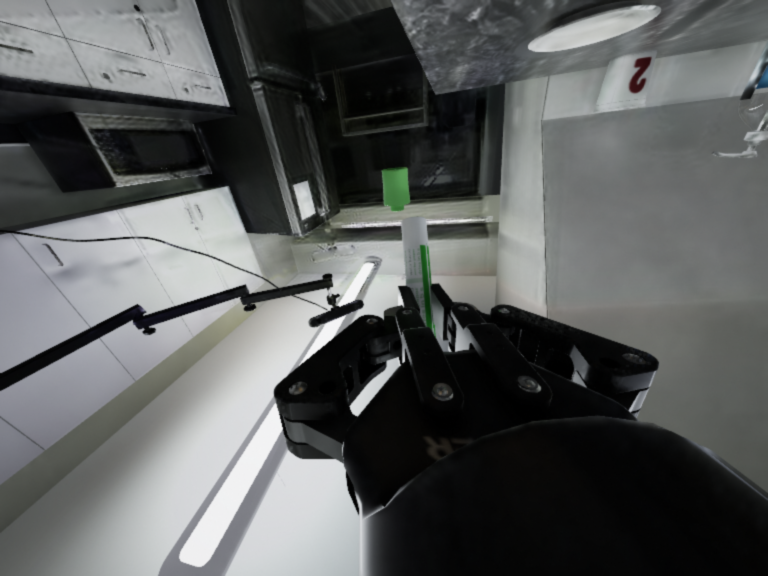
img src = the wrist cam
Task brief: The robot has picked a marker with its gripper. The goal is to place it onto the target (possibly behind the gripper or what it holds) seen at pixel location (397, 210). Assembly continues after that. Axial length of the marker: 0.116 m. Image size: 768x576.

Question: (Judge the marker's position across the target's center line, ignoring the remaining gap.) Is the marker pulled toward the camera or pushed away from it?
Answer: pulled
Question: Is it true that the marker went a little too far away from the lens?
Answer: No
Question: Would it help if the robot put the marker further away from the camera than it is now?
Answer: Yes
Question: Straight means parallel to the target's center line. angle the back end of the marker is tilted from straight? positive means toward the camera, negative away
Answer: +33°
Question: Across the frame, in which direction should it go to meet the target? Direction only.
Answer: left
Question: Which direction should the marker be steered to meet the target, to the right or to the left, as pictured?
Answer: It should be steered to the left.
